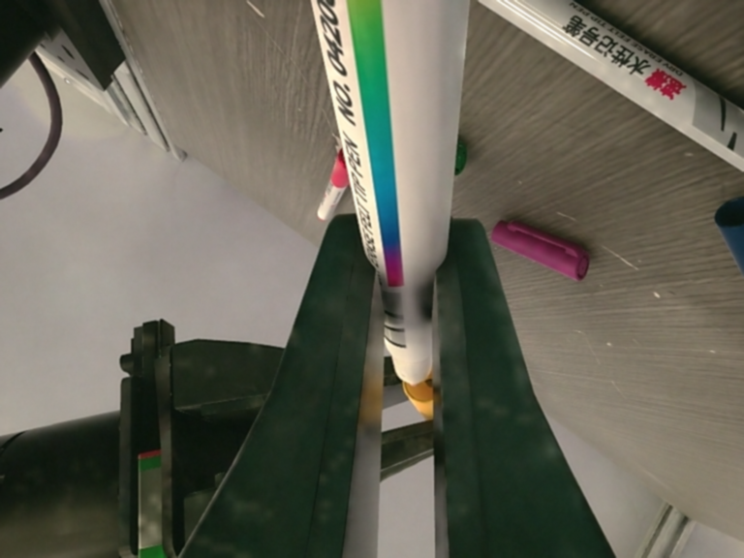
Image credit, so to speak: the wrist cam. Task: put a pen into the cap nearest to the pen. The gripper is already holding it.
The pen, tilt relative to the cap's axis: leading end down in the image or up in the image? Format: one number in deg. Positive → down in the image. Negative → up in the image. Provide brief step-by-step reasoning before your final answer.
Leading end at [414, 382]
50 mm back along its center line: [409, 311]
If it were straight, that would be at [369, 319]
The difference has a component of 6.8 px up in the image
At about 5.84 px/mm, that's 6.8 / 5.84 = 1.2 mm
Its tail end leans asin(1.2 / 50) = 1° that way, so its leading end points down in the image
So: 1

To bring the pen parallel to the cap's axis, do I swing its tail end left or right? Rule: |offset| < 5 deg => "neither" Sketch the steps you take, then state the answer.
Leading end at [414, 382]
50 mm back along its center line: [409, 311]
If it were straight, that would be at [369, 319]
The difference has a component of 39.6 px right
At about 6.06 px/mm, that's 39.6 / 6.06 = 6.5 mm
Its tail end leans asin(6.5 / 50) = 7° that way, so its leading end points left
So: left

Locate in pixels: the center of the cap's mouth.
[424, 381]

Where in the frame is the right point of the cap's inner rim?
[442, 380]

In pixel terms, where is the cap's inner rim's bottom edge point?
[424, 400]

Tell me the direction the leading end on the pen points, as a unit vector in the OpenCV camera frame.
[0.08, 0.40, 0.91]

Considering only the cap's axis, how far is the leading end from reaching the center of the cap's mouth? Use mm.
Can't tell exactly from nearly end-on: probably 0 to 8 mm. A side view would settle it.
